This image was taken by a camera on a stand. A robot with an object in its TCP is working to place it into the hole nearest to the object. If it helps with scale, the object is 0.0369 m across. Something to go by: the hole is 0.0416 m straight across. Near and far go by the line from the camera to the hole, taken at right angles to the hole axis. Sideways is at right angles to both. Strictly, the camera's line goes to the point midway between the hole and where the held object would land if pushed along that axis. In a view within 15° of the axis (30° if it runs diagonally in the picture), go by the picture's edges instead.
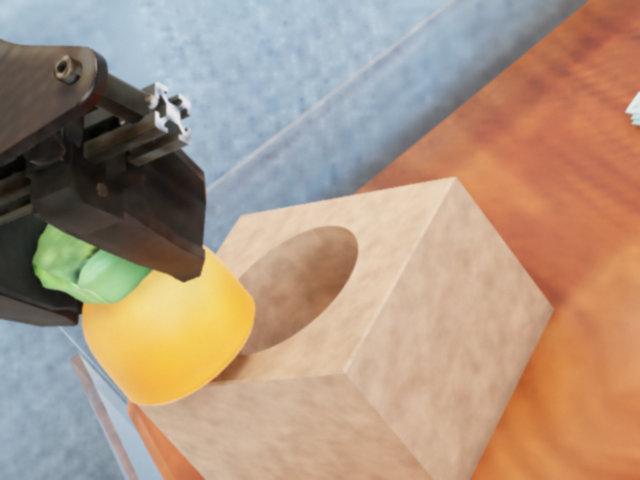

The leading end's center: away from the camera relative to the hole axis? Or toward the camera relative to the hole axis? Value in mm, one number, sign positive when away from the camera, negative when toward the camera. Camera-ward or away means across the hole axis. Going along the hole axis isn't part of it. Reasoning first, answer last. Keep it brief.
Leading end at [192, 350], hole at [284, 289]
Gap along the axis ≈ 5.1 mm
Pushed straight in, it lands at [205, 365]
Its miss has a component of 6.9 px toward the camera
Scale that way ≈ 1.98 px/mm
Offset = 6.9 / 1.98 = 3.5 mm
=> -3.5
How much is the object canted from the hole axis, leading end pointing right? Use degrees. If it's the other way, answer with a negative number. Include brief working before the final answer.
Leading end at [192, 350]
20 mm back along its center line: [142, 290]
If it were straight, that would be at [141, 292]
The difference has a component of 2.2 px right
At about 4.42 px/mm, that's 2.2 / 4.42 = 0.5 mm
Its rear end leans asin(0.5 / 20) = 1° that way, so its leading end points left
=> -1
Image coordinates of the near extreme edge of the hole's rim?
[313, 320]
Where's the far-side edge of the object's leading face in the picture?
[171, 323]
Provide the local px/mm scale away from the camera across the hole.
2.0
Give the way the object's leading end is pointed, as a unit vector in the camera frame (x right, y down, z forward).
[0.54, 0.71, 0.45]
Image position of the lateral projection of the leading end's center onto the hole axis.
[272, 274]
